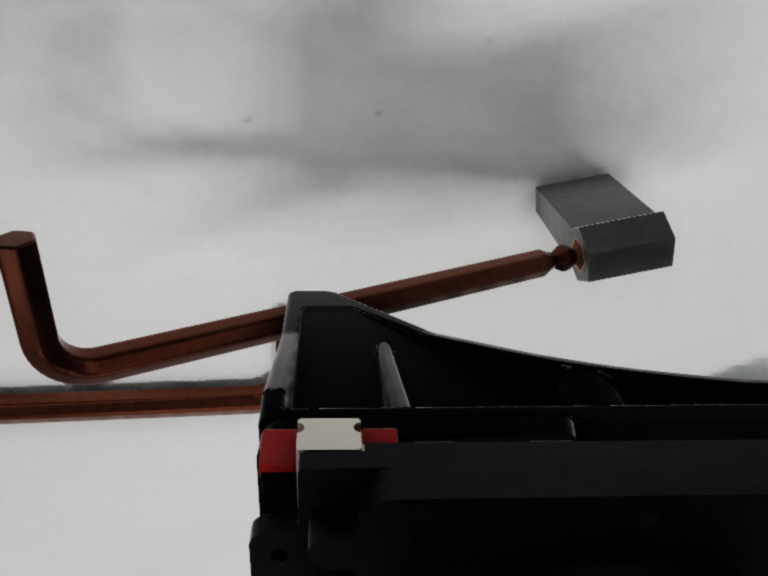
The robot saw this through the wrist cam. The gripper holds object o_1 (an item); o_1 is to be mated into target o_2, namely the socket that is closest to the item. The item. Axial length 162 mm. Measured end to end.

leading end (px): x=572, y=255
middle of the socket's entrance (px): x=577, y=254
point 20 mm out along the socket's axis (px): x=518, y=266
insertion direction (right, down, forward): [0.98, -0.19, 0.05]
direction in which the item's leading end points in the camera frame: [0.89, -0.19, 0.42]
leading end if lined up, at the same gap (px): x=573, y=255
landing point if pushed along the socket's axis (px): x=577, y=254
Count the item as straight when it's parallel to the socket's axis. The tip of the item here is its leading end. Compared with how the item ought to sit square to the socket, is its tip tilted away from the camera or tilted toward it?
Away from the camera
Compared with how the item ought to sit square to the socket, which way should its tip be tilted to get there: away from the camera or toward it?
Toward it
